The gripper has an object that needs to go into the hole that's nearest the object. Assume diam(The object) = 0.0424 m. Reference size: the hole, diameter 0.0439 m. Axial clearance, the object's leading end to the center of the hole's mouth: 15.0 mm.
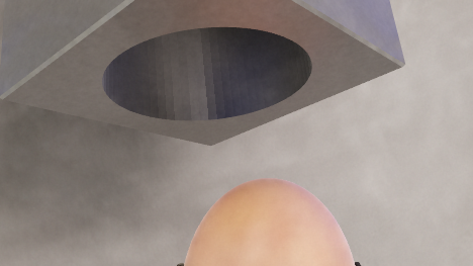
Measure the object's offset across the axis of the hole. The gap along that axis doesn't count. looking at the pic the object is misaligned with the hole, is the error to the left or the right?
to the right
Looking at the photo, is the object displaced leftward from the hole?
No
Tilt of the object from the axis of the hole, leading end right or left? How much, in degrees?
right, 7 deg
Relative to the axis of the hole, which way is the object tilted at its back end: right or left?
left
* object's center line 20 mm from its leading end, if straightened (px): (278, 259)
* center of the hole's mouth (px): (209, 82)
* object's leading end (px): (267, 179)
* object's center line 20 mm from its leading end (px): (268, 260)
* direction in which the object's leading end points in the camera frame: [0.00, -0.93, 0.36]
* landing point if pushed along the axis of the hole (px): (260, 125)
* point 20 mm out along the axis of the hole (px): (218, 173)
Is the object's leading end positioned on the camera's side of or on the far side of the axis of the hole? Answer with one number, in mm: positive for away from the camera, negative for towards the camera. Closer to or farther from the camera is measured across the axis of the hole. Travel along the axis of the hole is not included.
30
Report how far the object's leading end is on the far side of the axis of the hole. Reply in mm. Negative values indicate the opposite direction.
30
